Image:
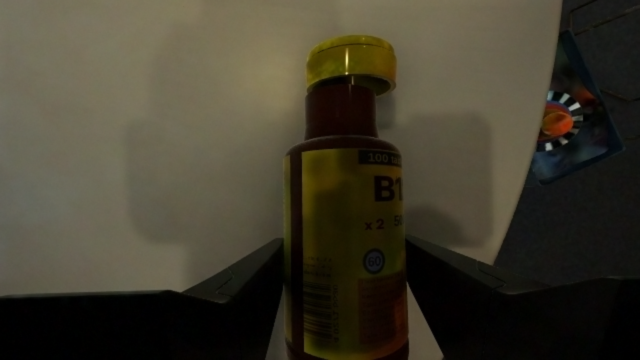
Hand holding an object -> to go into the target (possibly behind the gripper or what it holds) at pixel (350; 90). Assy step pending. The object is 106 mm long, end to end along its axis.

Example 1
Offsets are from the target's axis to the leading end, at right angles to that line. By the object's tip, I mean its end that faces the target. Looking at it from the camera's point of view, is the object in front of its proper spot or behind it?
front
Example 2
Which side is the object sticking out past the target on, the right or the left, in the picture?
left
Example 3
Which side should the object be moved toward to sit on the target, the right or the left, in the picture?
right
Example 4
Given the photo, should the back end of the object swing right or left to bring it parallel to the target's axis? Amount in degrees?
0°
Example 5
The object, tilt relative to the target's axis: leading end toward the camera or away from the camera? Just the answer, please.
Away
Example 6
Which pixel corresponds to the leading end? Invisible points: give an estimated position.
(340,100)
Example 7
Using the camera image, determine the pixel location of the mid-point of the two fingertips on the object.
(340,248)
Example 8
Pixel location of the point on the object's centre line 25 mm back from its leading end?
(341,156)
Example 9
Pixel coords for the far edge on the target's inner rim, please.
(350,100)
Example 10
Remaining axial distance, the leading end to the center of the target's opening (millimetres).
5.0 mm
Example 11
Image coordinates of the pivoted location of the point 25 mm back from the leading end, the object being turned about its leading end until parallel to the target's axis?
(341,157)
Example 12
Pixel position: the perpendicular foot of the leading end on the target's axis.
(350,101)
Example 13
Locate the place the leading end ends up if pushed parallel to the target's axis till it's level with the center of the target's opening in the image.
(339,88)
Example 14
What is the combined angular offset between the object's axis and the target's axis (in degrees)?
7
